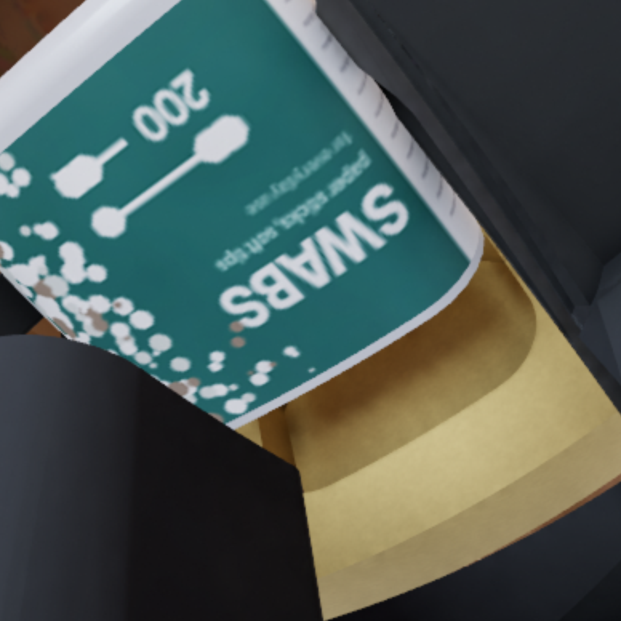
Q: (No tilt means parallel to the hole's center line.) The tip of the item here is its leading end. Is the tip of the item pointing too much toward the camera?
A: Yes
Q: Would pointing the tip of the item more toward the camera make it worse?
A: Yes
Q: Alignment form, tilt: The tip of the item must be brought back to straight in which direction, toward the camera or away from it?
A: The tip must be brought back 11° away from the camera.
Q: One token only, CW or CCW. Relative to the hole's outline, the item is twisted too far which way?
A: CW
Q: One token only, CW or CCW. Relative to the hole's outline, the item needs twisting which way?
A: CCW
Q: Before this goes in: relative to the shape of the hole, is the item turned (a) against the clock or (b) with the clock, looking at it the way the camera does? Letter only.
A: b
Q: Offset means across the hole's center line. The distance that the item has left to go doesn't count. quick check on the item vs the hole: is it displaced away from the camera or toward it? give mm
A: toward the camera, 3 mm
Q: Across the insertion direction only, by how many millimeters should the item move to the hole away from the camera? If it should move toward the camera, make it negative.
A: +3 mm
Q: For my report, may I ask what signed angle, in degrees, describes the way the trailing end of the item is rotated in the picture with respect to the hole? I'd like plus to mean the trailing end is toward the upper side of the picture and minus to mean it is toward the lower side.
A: +6°
